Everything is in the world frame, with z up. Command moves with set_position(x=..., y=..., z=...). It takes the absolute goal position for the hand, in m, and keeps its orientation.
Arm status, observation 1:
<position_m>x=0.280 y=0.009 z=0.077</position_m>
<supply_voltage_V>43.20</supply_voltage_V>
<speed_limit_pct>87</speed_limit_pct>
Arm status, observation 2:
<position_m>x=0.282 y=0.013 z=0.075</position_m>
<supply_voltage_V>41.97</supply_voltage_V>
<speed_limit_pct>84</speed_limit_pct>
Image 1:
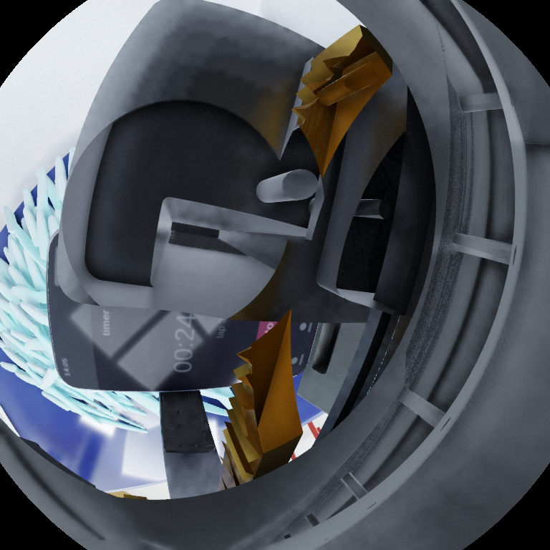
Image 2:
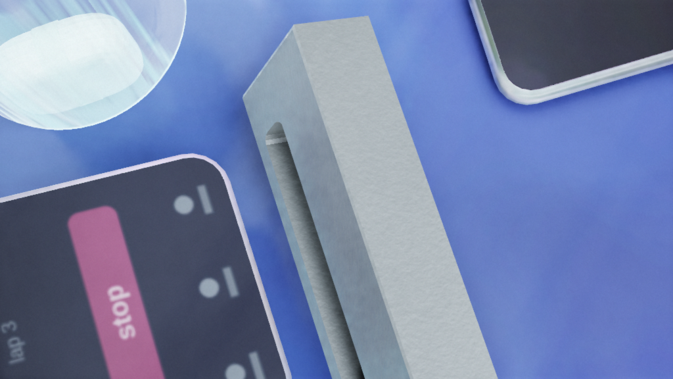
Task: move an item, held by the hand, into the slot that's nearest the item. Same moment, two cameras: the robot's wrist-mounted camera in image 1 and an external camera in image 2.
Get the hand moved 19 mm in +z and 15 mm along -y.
set_position(x=0.282, y=-0.002, z=0.094)
